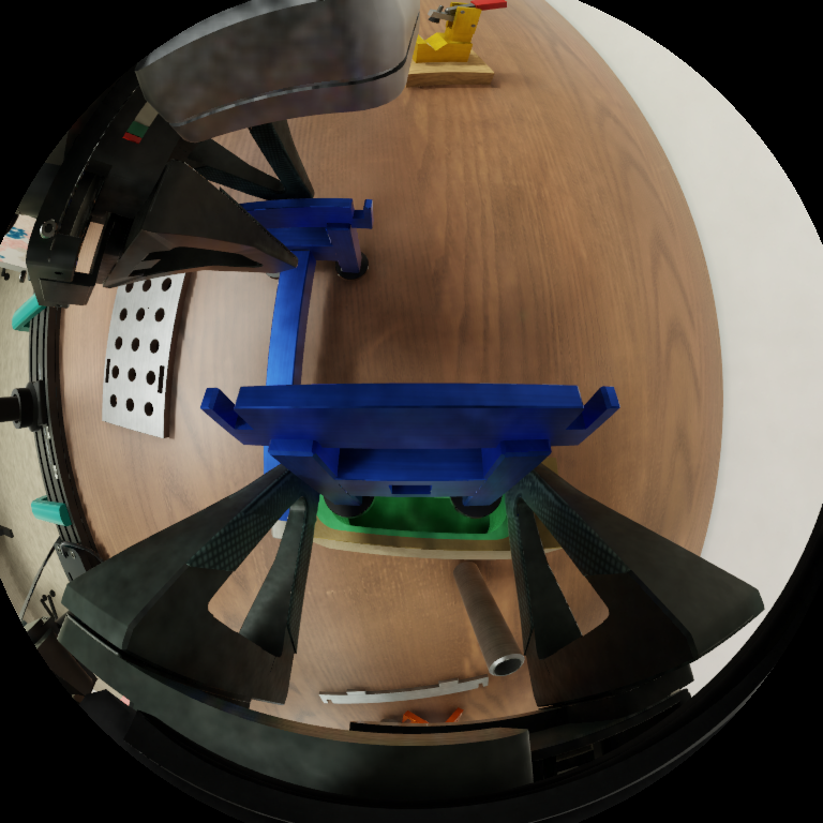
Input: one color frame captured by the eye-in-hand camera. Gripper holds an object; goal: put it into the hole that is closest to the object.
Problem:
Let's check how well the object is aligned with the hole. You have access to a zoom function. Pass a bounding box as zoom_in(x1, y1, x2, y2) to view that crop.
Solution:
zoom_in(270, 260, 610, 600)
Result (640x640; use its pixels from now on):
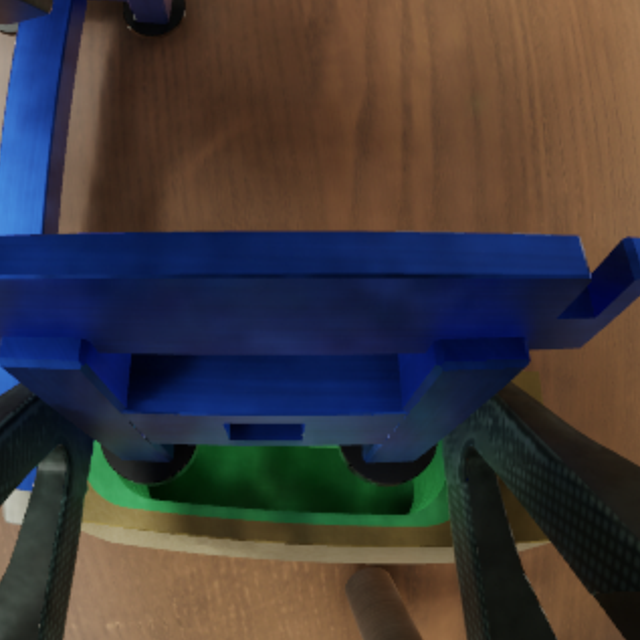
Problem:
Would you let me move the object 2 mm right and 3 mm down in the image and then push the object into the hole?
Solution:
Not yet. Tilt the object's back end 4 degrees up in the image, pivoting on its leading end. Twist it 4 degrees clockwise, as seen from its back end. Then make that move, and push it straight in.
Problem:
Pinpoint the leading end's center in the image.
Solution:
(268, 440)
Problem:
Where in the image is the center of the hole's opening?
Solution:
(278, 455)
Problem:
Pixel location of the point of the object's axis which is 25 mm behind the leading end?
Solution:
(266, 410)
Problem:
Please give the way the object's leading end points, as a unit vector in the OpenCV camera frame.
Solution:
[0.02, 0.46, 0.89]
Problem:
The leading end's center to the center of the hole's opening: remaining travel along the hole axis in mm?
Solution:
Can't tell exactly from nearly end-on: probably 1 to 15 mm. A side view would settle it.
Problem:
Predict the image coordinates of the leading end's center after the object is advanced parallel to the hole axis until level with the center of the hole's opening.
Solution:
(268, 444)
